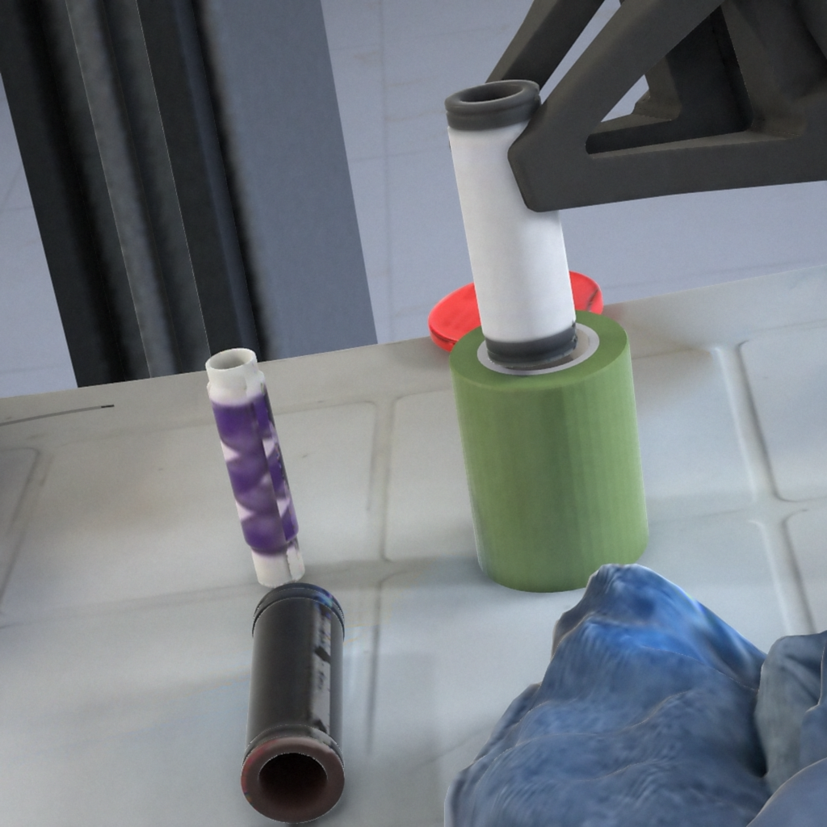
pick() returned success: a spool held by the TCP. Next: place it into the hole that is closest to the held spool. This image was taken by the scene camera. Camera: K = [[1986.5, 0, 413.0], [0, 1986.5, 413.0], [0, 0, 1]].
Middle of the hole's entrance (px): (538, 346)

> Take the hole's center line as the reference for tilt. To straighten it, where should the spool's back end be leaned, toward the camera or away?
It should be leaned toward the camera.

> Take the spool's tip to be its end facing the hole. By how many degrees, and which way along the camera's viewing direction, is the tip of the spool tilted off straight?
5° toward the camera
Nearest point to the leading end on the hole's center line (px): (536, 338)
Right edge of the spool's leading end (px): (578, 342)
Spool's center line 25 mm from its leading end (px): (515, 240)
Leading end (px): (533, 349)

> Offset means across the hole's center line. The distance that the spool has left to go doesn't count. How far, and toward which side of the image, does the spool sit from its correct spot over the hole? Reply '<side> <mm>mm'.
left 1mm
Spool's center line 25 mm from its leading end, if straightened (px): (519, 243)
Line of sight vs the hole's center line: 64 degrees
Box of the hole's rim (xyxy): [486, 324, 590, 370]

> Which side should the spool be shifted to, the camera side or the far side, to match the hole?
The far side, 5 mm.
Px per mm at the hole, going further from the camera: 2.0
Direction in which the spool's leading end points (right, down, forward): [0.17, 0.91, 0.37]
